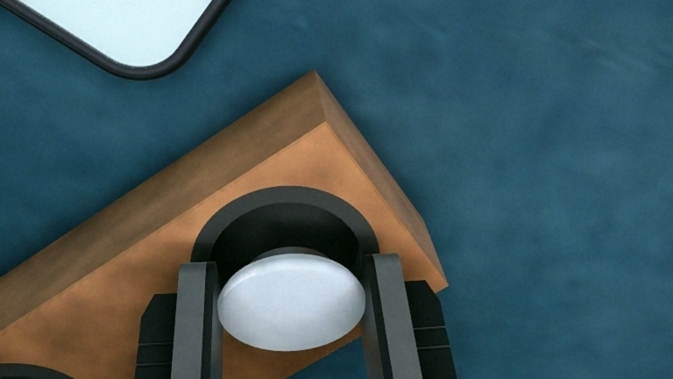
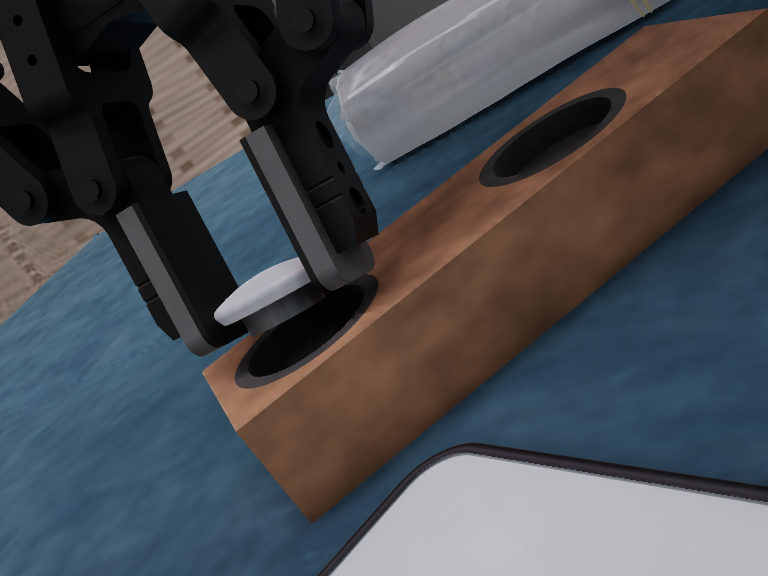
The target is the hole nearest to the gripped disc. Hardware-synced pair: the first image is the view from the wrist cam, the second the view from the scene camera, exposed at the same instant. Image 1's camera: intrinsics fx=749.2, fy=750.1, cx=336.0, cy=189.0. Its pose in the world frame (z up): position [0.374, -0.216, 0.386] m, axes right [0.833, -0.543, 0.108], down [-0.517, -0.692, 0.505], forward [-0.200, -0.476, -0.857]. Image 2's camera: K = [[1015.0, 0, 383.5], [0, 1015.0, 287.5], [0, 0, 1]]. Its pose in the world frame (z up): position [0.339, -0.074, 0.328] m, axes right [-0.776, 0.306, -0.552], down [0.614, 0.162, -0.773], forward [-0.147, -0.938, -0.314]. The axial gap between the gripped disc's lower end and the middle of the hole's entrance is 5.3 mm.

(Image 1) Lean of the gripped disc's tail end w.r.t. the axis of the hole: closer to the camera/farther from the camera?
farther
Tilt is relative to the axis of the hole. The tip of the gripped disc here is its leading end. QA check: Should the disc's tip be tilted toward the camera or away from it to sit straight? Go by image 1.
The tip should be tilted 15° away from the camera.
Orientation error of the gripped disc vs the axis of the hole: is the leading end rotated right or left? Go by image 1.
right
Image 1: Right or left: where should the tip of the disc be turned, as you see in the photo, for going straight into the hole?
left
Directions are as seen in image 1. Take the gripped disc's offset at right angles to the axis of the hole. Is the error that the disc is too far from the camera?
No
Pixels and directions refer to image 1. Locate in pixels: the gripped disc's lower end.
[290, 276]
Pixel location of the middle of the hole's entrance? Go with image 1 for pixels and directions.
[286, 267]
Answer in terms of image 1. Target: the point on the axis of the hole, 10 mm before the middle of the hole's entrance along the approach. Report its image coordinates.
[289, 297]
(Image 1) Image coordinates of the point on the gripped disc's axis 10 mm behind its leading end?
[292, 317]
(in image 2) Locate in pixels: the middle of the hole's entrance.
[305, 329]
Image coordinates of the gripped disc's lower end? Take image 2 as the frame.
[288, 316]
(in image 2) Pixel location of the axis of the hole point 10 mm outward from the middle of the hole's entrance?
[280, 296]
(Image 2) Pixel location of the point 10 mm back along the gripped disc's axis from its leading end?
[267, 277]
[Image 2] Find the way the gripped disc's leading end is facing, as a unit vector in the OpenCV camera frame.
[0.47, 0.88, 0.08]
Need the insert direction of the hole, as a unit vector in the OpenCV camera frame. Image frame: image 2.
[0.55, 0.77, 0.31]
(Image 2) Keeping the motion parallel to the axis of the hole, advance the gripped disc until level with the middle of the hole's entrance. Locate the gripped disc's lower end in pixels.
[302, 334]
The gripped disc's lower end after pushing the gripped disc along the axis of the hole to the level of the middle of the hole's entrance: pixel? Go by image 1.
[289, 261]
